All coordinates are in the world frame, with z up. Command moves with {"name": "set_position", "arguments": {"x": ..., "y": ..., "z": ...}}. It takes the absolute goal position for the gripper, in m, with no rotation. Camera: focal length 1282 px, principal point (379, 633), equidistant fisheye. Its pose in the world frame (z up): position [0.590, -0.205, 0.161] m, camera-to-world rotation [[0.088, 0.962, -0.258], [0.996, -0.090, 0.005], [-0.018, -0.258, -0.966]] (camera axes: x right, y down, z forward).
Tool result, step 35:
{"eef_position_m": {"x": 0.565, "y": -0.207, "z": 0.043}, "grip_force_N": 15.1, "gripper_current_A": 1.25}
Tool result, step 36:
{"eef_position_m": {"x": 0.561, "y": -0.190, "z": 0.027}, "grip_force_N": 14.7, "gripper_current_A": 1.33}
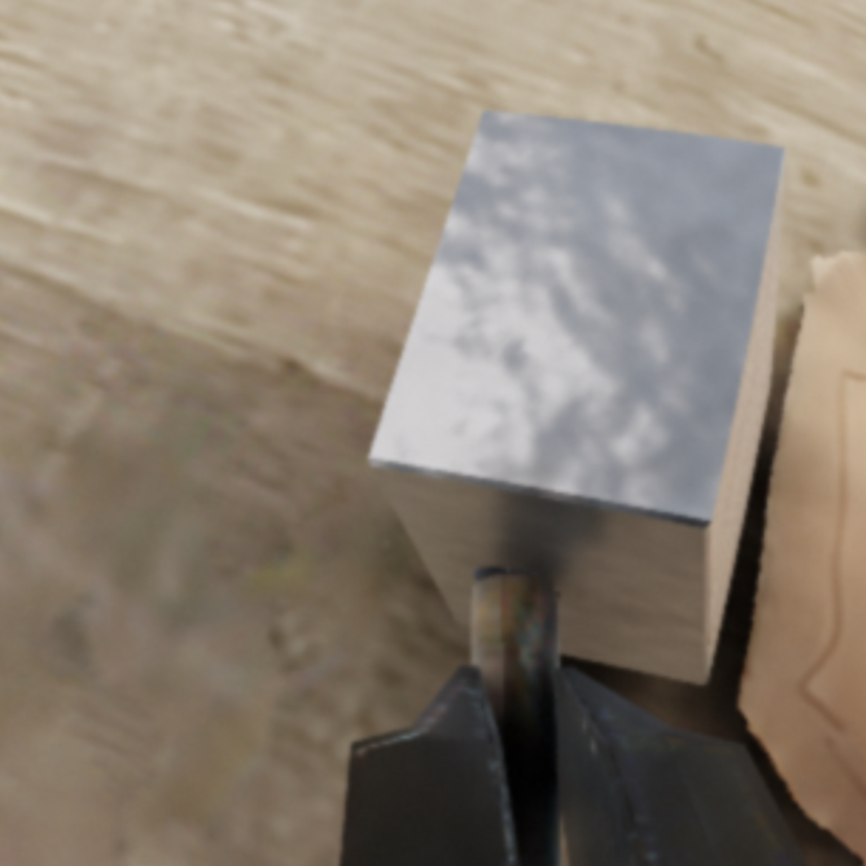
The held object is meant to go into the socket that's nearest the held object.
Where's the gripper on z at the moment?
0.027 m
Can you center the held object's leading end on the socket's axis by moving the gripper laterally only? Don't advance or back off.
{"name": "set_position", "arguments": {"x": 0.561, "y": -0.190, "z": 0.022}}
